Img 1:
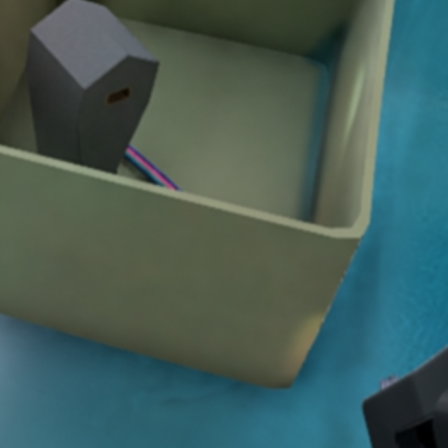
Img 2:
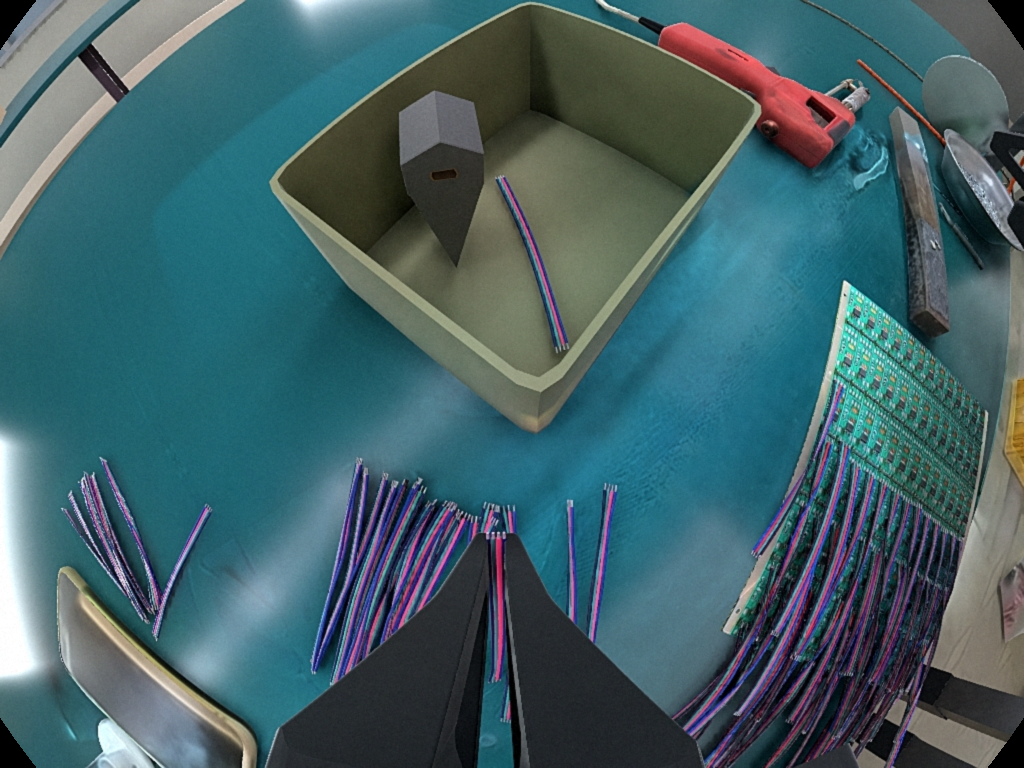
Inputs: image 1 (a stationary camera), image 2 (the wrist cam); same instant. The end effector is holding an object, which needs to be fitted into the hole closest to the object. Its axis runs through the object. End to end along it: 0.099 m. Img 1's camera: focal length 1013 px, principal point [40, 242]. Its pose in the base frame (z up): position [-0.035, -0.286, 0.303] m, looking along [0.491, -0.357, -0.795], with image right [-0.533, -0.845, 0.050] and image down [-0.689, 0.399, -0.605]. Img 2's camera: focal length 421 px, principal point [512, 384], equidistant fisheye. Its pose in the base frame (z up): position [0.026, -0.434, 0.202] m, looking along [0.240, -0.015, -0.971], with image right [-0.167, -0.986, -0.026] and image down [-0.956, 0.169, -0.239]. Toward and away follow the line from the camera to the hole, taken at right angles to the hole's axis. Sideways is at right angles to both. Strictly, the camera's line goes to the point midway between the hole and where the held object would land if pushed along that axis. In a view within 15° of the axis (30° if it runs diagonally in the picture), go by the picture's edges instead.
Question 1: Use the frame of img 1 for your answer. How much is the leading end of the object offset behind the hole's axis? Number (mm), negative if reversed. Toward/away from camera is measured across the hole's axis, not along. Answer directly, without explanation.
-2.2

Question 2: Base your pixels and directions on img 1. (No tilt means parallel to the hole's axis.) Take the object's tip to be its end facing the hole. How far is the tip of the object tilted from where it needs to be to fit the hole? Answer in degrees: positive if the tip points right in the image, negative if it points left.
+32°

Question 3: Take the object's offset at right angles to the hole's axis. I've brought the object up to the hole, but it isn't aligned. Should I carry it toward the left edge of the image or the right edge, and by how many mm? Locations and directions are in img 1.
The left edge, 1.7 mm

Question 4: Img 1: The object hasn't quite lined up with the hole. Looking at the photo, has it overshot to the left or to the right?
It has overshot to the right.

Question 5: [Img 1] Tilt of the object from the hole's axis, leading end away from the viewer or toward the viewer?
Toward

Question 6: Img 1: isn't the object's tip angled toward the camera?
yes
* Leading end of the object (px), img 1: [387, 377]
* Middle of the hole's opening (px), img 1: [118, 96]
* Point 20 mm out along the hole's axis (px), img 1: [159, 140]
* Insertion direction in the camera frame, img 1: [-0.53, -0.69, 0.49]
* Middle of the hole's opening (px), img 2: [444, 174]
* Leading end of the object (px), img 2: [495, 532]
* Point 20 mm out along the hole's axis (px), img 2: [449, 221]
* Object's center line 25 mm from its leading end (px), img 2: [495, 589]
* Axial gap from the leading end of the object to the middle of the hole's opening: 109.4 mm
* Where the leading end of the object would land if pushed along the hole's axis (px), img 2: [443, 169]
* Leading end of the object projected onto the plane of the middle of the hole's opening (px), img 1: [120, 88]
